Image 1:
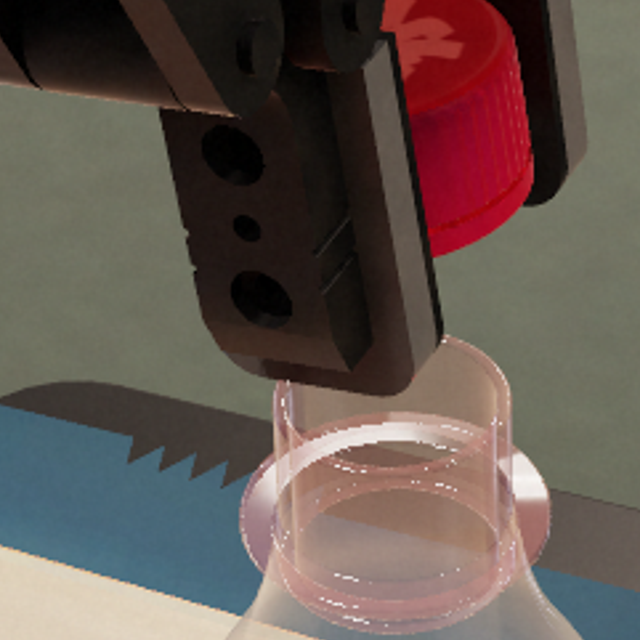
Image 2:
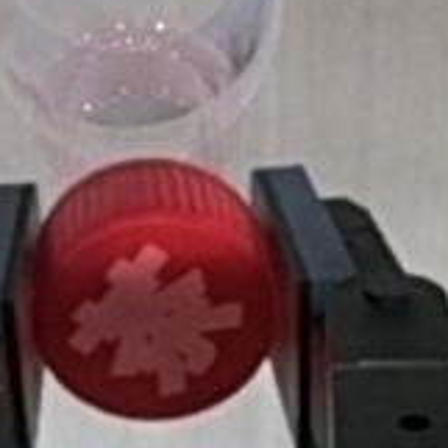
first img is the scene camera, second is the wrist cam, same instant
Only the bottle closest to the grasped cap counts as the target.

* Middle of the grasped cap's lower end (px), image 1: [387, 187]
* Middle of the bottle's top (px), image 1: [391, 398]
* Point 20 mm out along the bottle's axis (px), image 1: [388, 242]
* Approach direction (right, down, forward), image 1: [0.00, 0.78, 0.62]
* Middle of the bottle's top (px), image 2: [142, 163]
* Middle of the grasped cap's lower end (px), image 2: [149, 263]
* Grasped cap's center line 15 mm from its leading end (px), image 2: [155, 321]
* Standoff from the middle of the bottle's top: 26.9 mm
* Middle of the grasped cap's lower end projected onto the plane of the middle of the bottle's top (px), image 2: [142, 164]
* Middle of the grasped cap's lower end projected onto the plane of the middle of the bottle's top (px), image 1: [392, 399]
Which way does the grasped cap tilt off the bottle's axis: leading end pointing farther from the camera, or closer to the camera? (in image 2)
Farther
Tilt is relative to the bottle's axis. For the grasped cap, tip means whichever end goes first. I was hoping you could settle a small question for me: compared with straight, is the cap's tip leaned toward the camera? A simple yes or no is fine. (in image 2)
No
